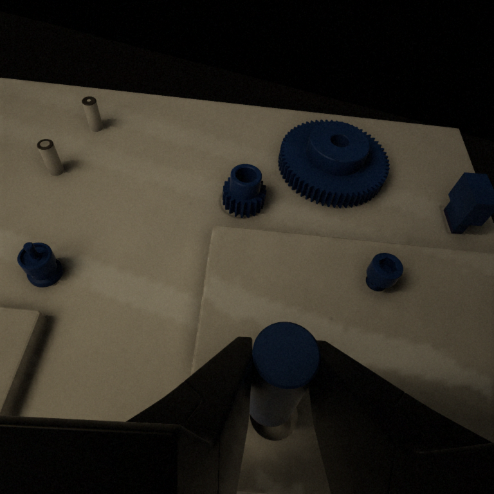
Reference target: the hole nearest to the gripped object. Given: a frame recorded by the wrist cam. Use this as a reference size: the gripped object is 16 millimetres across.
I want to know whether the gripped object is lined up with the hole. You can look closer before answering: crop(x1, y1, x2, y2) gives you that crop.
crop(200, 320, 330, 450)
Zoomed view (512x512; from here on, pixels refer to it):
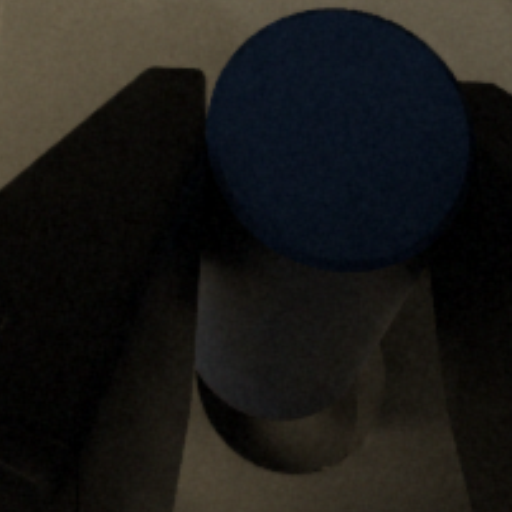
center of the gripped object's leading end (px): (276, 320)
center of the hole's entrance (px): (290, 369)
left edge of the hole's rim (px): (196, 367)
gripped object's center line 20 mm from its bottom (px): (297, 259)
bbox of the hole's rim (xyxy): [197, 274, 383, 472]
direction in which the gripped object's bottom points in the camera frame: [-0.03, 0.55, 0.83]
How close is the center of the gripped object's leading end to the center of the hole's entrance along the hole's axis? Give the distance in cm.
Hard to tell when looking along the axis: about 0 to 1.2 cm. A side view would settle it.
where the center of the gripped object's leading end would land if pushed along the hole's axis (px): (263, 345)
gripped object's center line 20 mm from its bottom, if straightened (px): (311, 255)
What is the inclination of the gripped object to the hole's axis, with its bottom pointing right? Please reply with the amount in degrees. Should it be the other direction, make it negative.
3
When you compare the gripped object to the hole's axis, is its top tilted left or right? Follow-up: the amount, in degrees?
left, 3°
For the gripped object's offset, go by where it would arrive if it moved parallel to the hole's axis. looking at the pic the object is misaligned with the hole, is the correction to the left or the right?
to the right
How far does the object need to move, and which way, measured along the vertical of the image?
2 mm toward the bottom
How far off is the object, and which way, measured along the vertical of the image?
2 mm toward the top
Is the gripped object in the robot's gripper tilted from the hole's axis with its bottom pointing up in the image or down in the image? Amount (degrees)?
up, 1°
